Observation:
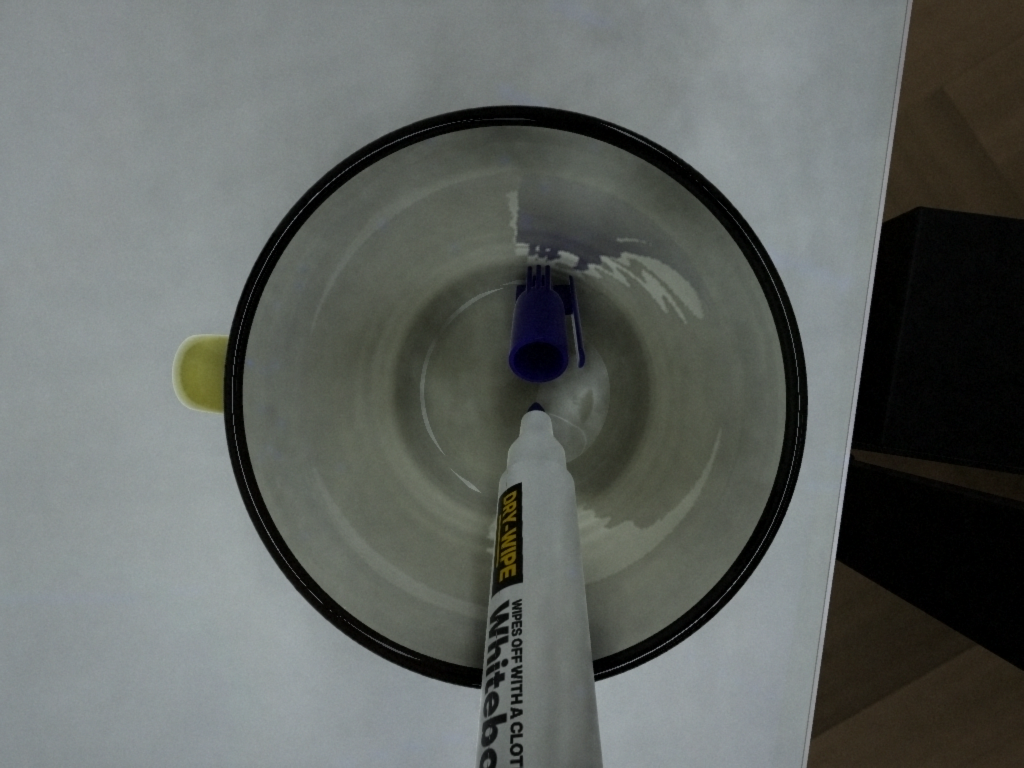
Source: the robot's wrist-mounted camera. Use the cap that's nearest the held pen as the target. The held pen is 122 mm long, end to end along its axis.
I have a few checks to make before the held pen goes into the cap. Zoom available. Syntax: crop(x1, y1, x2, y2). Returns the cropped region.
crop(410, 300, 620, 510)
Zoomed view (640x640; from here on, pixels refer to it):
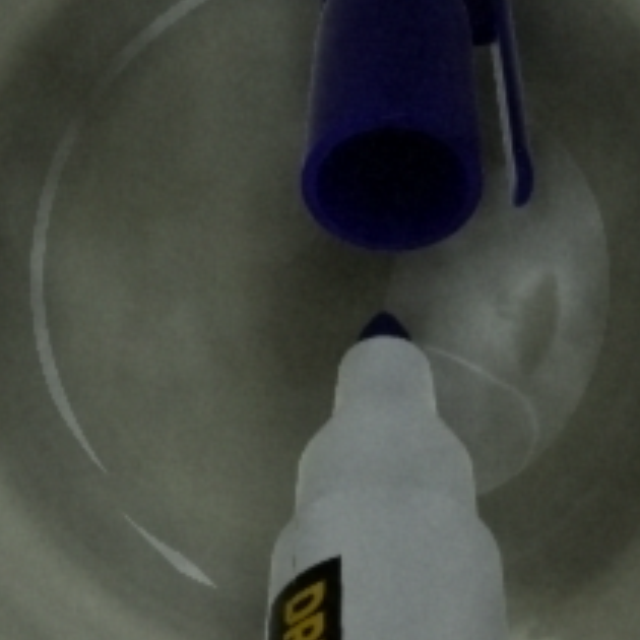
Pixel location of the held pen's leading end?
(384, 318)
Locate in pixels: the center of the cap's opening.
(391, 187)
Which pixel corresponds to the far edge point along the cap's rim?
(390, 243)
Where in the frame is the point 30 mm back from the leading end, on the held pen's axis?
(386, 586)
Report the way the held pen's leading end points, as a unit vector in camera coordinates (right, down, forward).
[0.04, -0.54, 0.84]
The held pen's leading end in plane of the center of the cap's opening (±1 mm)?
No
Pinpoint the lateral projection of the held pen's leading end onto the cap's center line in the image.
(390, 274)
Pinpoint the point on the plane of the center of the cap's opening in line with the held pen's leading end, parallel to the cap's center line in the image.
(385, 231)
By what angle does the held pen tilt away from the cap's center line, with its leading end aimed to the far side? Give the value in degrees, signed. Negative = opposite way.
11
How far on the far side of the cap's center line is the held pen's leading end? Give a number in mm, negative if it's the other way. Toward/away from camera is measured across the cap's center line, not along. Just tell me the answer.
5.1
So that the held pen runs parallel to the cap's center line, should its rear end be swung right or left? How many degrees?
Left, 1°
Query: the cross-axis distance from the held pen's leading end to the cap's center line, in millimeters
5.1 mm
